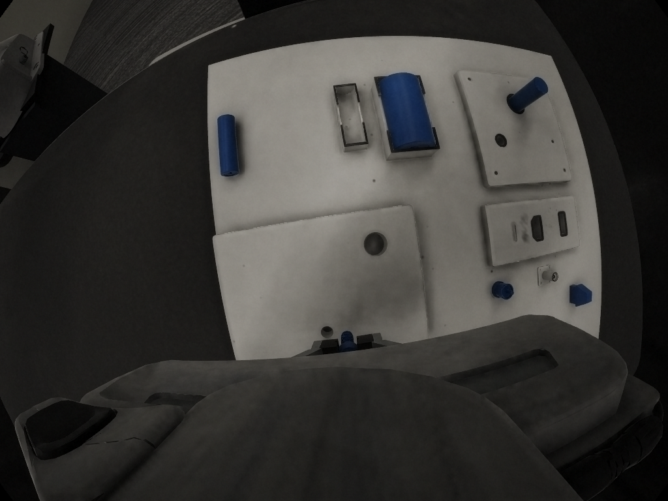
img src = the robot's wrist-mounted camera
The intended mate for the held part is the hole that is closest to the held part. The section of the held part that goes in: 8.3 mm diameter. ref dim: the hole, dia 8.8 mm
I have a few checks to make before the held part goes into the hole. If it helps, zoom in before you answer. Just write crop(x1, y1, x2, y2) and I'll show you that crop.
crop(290, 300, 390, 400)
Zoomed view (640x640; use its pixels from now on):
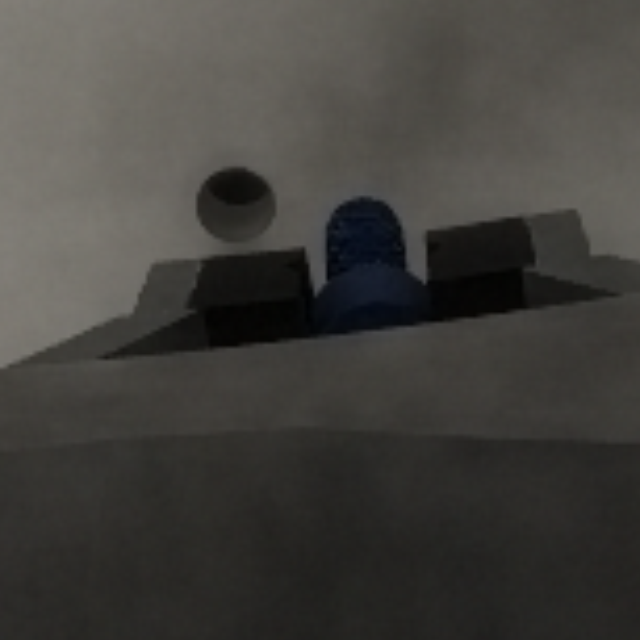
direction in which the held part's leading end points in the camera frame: [-0.01, -0.13, 0.99]
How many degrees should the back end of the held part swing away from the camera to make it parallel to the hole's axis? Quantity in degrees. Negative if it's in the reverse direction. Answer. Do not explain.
-6
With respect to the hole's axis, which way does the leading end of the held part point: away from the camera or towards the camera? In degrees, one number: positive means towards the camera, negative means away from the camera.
6
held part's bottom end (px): [363, 231]
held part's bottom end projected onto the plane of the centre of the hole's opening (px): [357, 190]
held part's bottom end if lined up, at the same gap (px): [232, 248]
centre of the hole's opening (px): [235, 206]
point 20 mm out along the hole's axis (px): [231, 265]
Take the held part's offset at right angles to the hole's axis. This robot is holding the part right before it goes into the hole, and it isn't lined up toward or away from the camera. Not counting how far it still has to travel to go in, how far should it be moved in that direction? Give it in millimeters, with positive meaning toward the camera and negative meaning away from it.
-1.5 mm
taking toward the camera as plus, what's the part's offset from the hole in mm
+1.5 mm
